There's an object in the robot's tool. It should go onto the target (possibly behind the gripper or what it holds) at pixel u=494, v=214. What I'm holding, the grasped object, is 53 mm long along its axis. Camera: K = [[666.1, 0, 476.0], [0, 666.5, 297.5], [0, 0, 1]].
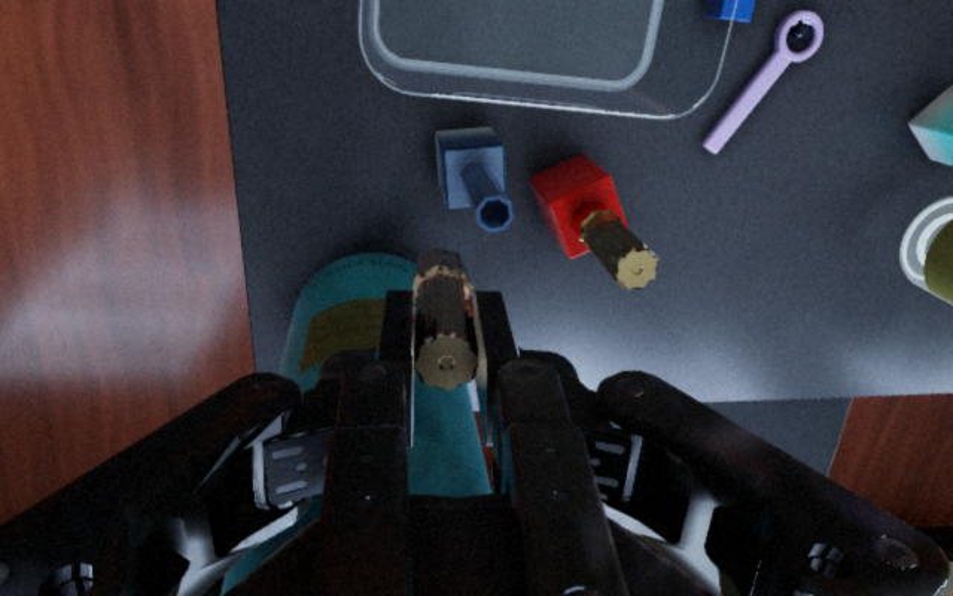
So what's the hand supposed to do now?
Swing the object's rear end 3.2° right, pivoting on its leading end. Move the object 22.9 mm right and 1.5 mm toward the camera. Then guide it straight on.
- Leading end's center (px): (440, 272)
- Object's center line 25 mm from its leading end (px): (442, 309)
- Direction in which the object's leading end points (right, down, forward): [-0.08, -0.43, 0.90]
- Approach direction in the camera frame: [-0.13, -0.42, 0.90]
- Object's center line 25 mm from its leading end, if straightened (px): (447, 308)
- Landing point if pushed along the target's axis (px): (433, 240)
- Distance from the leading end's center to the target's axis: 23.0 mm
